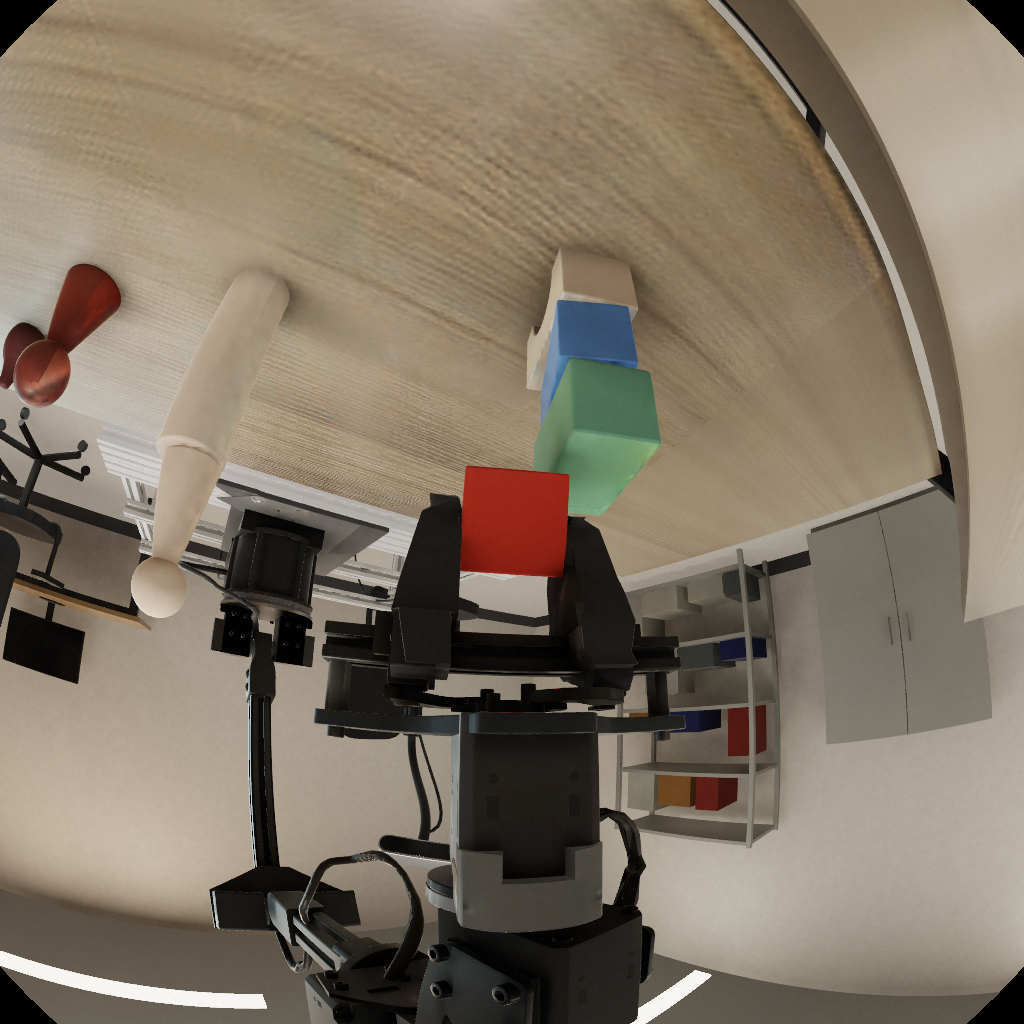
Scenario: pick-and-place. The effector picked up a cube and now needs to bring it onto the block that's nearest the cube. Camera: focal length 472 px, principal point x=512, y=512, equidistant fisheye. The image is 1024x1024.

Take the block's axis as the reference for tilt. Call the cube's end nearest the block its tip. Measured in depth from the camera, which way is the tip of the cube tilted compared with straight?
Toward the camera
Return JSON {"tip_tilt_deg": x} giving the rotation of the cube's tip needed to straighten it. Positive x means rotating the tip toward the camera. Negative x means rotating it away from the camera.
{"tip_tilt_deg": -16}
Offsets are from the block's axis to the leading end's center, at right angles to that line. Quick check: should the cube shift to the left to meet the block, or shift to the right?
It should shift to the right.
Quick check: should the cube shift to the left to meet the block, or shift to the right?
It should shift to the right.
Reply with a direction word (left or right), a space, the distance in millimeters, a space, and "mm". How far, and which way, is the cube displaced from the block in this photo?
left 25.5 mm
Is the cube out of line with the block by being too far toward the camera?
Yes
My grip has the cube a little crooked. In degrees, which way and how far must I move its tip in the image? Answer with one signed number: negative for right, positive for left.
3°
